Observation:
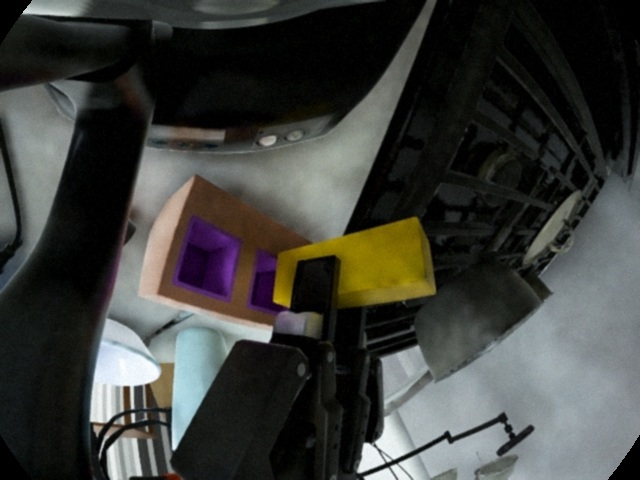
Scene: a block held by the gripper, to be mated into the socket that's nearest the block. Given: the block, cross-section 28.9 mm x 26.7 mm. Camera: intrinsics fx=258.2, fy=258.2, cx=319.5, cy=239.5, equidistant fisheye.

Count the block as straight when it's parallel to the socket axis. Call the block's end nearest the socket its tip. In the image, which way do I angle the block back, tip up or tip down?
Tip up
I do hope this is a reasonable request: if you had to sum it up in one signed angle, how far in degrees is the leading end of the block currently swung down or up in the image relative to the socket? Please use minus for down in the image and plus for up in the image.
-2°
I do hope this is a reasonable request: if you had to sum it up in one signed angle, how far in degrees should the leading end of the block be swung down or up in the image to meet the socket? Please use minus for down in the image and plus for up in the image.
+2°
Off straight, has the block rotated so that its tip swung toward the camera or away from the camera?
Toward the camera
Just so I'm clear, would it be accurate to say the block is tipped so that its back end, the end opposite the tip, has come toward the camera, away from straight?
No
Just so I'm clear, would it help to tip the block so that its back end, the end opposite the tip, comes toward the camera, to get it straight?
Yes
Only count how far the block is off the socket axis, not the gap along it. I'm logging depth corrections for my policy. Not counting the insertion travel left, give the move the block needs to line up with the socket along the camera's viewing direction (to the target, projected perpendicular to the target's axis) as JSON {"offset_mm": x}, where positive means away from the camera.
{"offset_mm": -6.1}
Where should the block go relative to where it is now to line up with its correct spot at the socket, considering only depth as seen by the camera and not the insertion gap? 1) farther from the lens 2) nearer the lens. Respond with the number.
2
